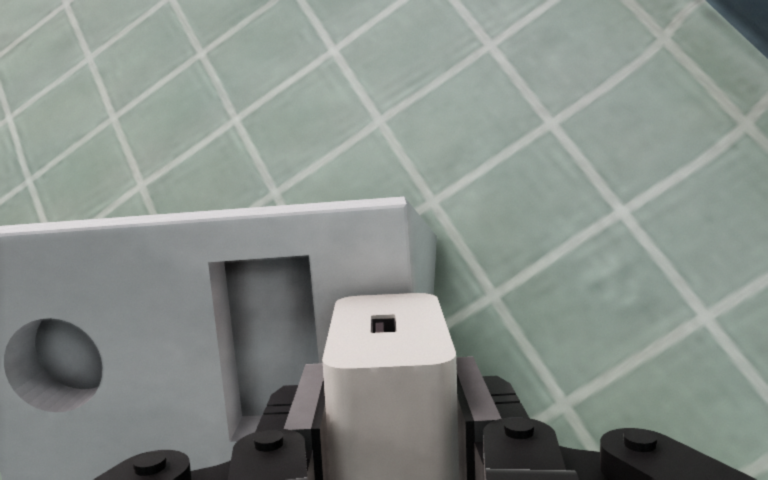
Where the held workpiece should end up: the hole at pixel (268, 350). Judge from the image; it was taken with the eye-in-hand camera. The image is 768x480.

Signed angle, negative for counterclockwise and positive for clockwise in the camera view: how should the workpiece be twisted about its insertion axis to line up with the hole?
-1.6°
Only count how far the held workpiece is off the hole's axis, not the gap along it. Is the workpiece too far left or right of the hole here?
right
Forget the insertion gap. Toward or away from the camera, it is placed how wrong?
Too far away from the camera
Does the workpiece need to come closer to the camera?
Yes.
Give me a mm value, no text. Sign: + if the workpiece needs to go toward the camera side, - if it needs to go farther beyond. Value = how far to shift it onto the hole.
1
